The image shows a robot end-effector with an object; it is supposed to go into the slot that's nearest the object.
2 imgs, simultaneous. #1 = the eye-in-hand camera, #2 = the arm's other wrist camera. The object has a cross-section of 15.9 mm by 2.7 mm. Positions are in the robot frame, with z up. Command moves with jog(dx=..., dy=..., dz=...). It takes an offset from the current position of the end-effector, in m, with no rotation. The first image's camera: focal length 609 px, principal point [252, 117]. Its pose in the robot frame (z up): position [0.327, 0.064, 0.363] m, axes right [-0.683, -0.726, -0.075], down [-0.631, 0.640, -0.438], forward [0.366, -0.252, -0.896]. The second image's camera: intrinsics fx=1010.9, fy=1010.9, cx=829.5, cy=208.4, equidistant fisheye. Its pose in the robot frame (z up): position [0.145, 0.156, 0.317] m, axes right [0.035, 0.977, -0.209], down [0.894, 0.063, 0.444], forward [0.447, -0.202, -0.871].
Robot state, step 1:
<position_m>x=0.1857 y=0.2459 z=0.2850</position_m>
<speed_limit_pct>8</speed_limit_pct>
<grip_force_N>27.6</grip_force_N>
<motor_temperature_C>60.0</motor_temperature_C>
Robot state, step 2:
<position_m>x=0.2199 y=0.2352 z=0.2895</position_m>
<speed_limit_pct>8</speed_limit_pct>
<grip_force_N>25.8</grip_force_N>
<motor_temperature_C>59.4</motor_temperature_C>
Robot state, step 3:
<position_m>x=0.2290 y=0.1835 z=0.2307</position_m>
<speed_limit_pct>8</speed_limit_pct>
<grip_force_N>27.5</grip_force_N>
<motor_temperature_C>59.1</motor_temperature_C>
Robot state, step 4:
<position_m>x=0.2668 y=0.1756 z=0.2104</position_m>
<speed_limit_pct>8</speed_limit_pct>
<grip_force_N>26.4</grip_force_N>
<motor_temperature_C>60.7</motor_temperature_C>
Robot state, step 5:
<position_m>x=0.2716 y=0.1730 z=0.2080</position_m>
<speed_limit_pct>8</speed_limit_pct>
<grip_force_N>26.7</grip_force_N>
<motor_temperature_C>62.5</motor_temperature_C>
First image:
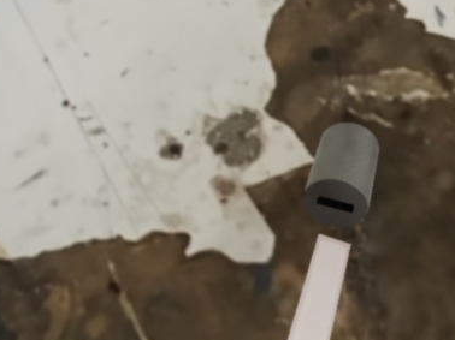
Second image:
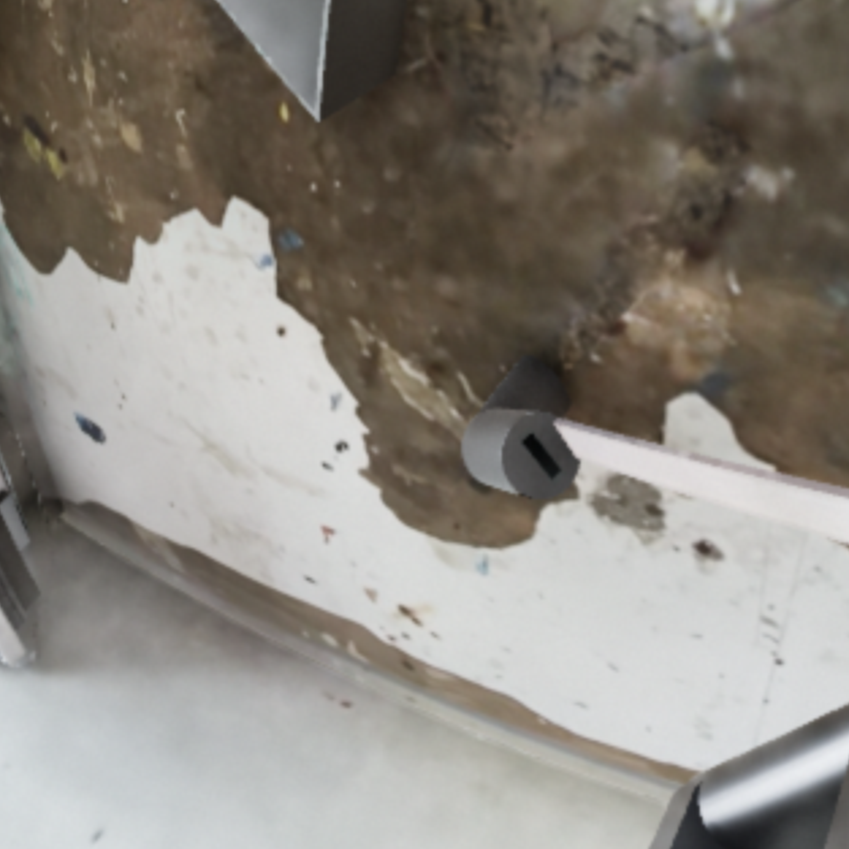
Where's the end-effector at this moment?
x=0.2716 y=0.1730 z=0.2080

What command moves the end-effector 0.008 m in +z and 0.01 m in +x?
jog(dx=0.0100, dy=0.0000, dz=0.0080)

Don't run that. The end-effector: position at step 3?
x=0.2290 y=0.1835 z=0.2307
